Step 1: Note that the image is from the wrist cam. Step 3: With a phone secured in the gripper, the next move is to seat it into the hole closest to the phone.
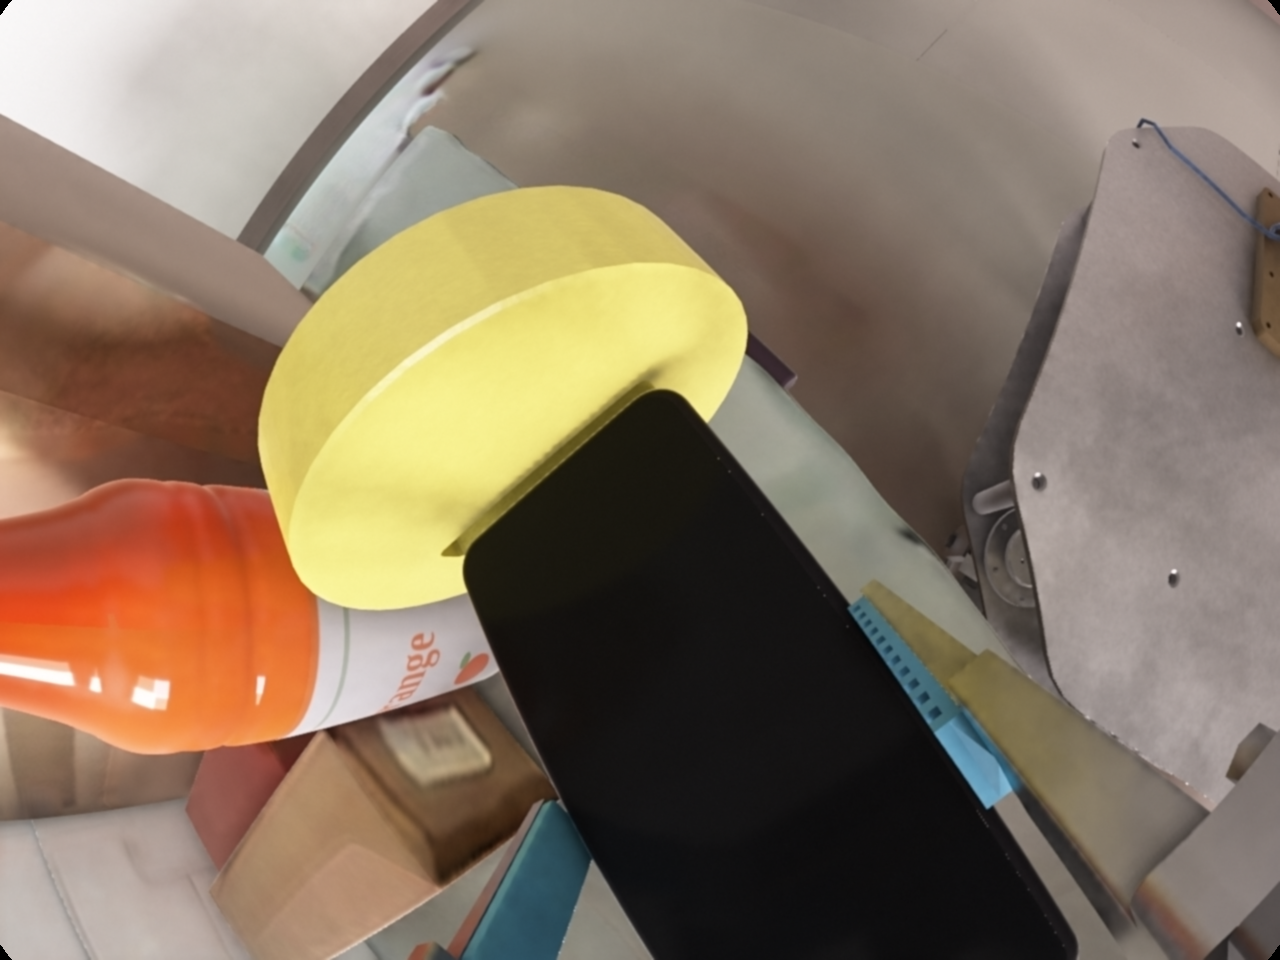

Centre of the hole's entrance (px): [543, 476]
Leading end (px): [558, 475]
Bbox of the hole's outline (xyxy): [436, 377, 660, 557]
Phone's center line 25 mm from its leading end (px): [599, 548]
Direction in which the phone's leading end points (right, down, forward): [-0.48, -0.71, 0.52]
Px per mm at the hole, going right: 3.5
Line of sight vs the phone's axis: 54°
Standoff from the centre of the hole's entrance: 6 mm
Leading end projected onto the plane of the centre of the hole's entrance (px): [547, 457]
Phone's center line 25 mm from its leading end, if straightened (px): [609, 552]

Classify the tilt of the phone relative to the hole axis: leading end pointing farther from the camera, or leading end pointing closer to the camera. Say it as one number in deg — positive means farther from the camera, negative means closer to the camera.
14

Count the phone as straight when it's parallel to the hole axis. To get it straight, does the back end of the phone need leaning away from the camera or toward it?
Away from the camera

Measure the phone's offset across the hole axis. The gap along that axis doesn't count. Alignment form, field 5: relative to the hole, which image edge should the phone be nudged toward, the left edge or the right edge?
Left edge

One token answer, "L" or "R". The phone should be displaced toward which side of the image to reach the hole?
L

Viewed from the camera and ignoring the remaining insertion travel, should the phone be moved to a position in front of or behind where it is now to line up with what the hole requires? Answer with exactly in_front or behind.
behind

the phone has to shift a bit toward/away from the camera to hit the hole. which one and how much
away, 9 mm

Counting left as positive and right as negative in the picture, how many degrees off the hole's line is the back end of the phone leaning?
3°

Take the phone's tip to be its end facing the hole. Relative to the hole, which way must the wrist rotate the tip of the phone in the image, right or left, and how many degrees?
Left, 3 degrees
